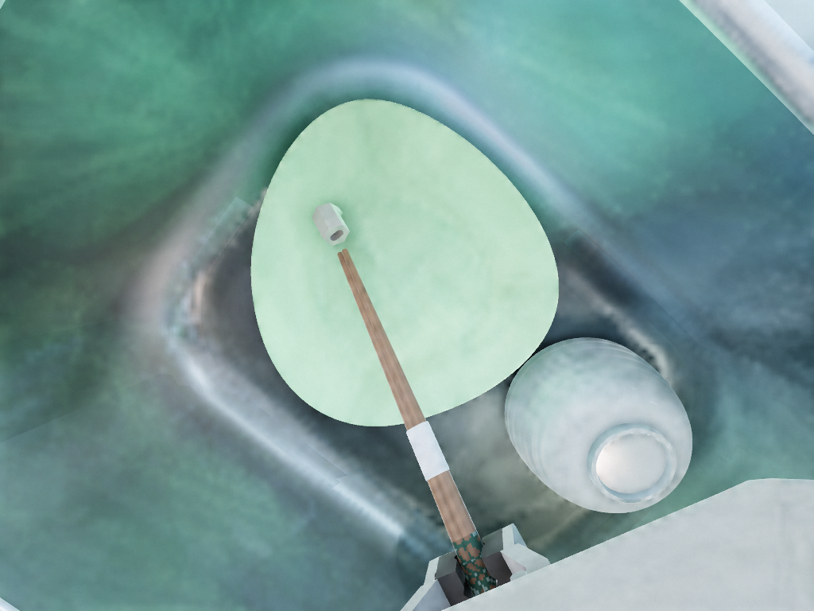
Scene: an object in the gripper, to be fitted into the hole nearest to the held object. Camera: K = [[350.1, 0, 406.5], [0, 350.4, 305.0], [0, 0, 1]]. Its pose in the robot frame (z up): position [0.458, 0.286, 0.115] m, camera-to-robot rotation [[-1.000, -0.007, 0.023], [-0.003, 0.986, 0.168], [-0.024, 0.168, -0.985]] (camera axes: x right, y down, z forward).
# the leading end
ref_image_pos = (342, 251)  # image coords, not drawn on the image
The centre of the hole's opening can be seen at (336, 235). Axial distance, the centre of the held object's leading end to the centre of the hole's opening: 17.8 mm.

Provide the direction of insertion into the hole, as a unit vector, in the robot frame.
[0.48, -0.67, -0.57]

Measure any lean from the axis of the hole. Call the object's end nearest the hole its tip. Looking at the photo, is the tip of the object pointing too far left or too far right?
It's pointing too far right.

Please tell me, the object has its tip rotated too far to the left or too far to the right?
Too far to the right.

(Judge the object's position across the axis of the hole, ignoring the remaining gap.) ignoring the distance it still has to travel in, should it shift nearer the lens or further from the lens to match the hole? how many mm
further from the lens, 3.6 mm

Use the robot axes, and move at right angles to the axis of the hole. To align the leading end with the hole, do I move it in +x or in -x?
-x

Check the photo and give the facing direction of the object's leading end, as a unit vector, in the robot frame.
[0.41, -0.70, -0.59]

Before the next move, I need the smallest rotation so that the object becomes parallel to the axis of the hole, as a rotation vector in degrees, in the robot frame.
[1, -3, 4]
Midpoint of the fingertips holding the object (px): (480, 556)
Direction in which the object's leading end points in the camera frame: [-0.39, -0.79, 0.47]
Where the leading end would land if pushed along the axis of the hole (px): (332, 233)
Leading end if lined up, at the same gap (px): (346, 253)
